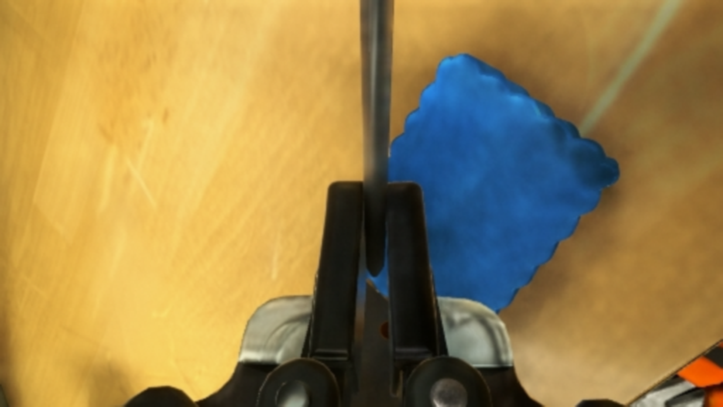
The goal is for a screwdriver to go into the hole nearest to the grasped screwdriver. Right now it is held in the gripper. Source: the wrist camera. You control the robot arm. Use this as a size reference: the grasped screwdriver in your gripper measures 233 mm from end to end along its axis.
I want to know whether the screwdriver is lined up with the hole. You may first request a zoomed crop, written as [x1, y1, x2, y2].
[240, 117, 530, 407]
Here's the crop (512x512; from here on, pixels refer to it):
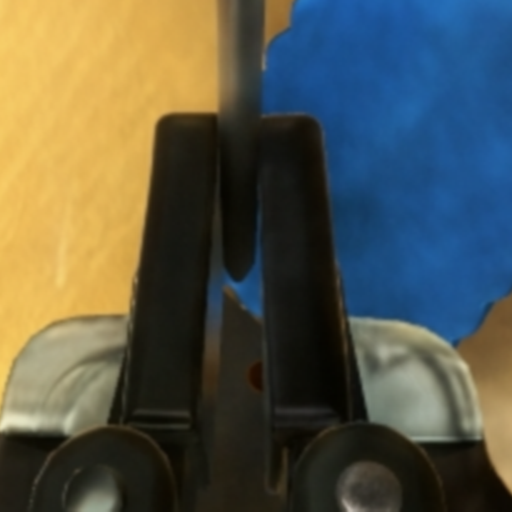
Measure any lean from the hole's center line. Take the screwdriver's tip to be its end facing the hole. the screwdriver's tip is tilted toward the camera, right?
no
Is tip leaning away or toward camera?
away
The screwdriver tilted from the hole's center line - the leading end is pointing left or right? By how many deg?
right, 1°
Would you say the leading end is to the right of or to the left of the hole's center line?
left
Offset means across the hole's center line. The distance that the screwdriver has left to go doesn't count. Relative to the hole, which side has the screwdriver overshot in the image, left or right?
Left
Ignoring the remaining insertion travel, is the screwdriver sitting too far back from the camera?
No.
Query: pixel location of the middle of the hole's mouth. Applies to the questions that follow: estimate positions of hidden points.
[267, 375]
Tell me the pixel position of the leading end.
[238, 278]
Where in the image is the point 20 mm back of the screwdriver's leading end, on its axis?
[235, 178]
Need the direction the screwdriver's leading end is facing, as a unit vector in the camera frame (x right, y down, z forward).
[0.04, 0.69, 0.72]
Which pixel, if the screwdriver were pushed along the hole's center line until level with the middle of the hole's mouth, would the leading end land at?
[236, 397]
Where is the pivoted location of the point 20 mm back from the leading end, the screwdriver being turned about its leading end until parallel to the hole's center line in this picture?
[240, 161]
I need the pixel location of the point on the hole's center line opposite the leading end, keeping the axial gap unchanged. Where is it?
[274, 256]
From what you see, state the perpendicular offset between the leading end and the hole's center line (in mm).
6.4 mm
